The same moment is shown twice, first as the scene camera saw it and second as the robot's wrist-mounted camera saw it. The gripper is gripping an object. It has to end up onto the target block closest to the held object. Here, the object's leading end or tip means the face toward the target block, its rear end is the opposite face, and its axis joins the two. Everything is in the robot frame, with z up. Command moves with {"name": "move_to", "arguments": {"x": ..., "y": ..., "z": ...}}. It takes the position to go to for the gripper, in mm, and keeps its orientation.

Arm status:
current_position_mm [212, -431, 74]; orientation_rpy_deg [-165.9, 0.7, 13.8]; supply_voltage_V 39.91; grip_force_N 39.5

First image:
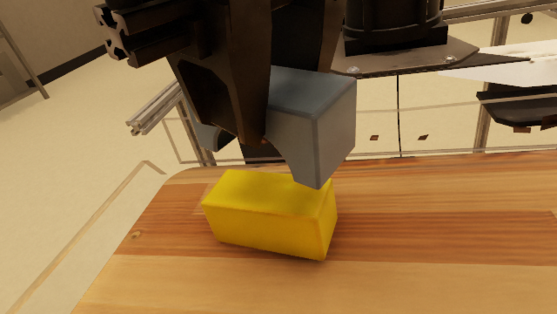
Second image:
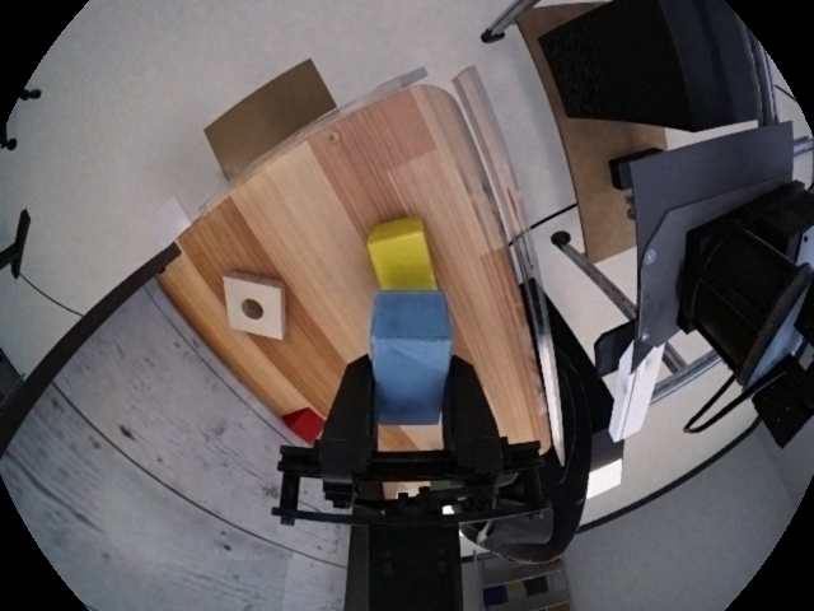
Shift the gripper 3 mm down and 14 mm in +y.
{"name": "move_to", "arguments": {"x": 212, "y": -417, "z": 71}}
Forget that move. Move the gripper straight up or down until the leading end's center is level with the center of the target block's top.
{"name": "move_to", "arguments": {"x": 212, "y": -431, "z": 47}}
